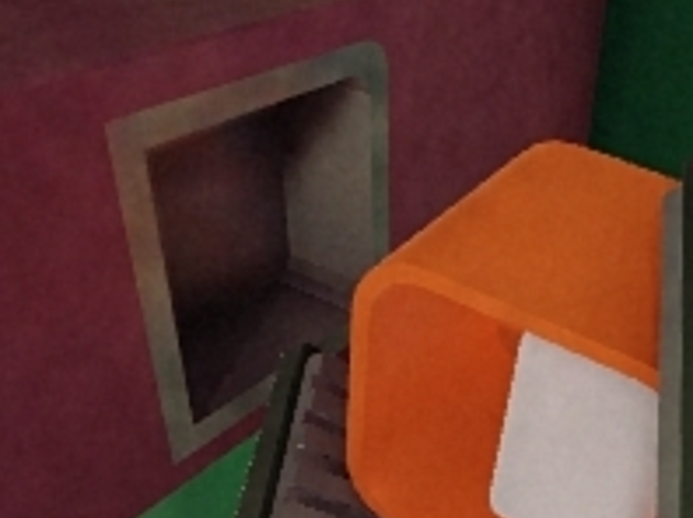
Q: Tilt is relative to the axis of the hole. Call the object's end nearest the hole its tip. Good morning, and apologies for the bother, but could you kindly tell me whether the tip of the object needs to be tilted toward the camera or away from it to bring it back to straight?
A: Away
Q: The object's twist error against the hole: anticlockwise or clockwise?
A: The twist error is anticlockwise.
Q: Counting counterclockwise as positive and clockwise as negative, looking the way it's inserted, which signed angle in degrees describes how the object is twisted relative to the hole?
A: 2°
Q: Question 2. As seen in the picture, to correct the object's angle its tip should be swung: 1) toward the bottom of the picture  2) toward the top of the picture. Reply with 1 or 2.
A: 1
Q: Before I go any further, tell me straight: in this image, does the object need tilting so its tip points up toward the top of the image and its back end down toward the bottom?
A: No
